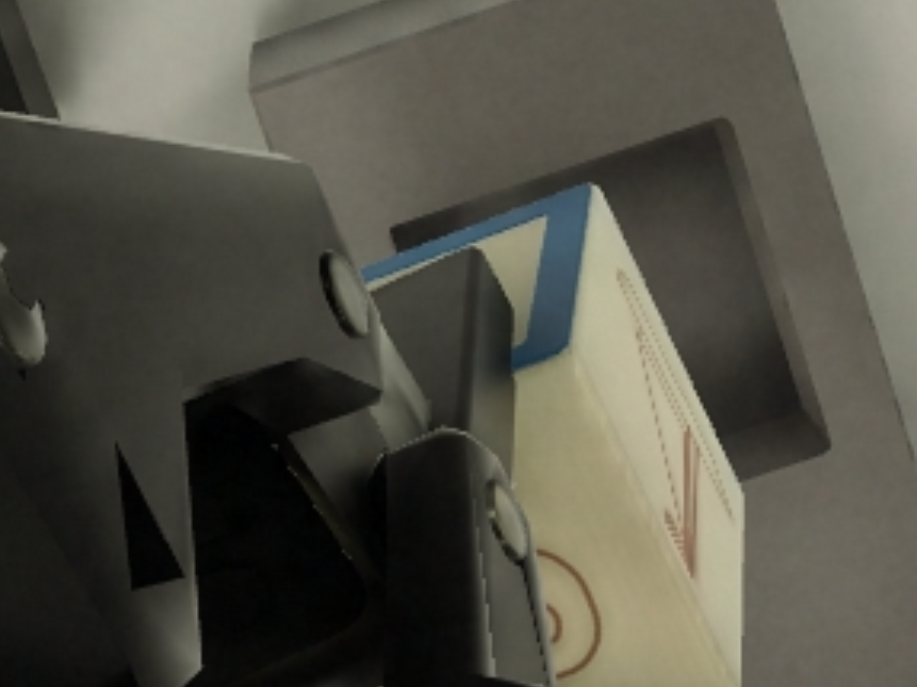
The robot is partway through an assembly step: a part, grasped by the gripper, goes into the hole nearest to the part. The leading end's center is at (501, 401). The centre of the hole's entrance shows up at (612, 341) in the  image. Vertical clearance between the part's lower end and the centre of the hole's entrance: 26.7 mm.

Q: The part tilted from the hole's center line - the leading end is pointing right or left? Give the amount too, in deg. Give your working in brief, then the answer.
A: Leading end at (501, 401)
10 mm back along its center line: (490, 462)
If it were straight, that would be at (512, 434)
The difference has a component of 21.6 px left
At about 13.26 px/mm, that's 21.6 / 13.26 = 1.6 mm
Its back end leans asin(1.6 / 10) = 9° that way, so its leading end points right
So: 9° right

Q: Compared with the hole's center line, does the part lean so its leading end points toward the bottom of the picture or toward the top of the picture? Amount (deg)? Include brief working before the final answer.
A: Leading end at (501, 401)
10 mm back along its center line: (490, 462)
If it were straight, that would be at (512, 434)
The difference has a component of 29.4 px toward the bottom of the picture
At about 12.9 px/mm, that's 29.4 / 12.9 = 2.3 mm
Its back end leans asin(2.3 / 10) = 13° that way, so its leading end points toward the top of the picture
So: 13° up

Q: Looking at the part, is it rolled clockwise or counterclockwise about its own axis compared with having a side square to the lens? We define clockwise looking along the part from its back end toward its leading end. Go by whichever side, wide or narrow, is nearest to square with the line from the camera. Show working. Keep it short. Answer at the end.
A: Across its leading end, its midline runs from (335, 461) to (673, 339)
Square to the camera, that would run from (318, 366) to (684, 436)
So it's rolled about 34° counterclockwise
So: Counterclockwise

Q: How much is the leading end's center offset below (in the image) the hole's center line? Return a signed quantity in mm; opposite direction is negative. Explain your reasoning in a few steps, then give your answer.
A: Leading end at (501, 401), hole at (612, 341)
Gap along the axis ≈ 26.7 mm
Pushed straight in, it lands at (477, 326)
Its miss has a component of 16.2 px toward the top of the picture
Scale that way ≈ 11.04 px/mm
Offset = 16.2 / 11.04 = 1.5 mm
So: -1.5

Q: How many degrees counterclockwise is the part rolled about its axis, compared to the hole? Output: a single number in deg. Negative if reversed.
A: 6

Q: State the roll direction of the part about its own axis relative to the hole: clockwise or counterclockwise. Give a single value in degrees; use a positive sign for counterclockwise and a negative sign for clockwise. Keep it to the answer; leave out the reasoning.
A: 6

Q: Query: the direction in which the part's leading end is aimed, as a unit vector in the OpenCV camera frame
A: [0.10, -0.39, 0.92]

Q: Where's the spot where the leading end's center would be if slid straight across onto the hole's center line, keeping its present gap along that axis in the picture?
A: (652, 417)
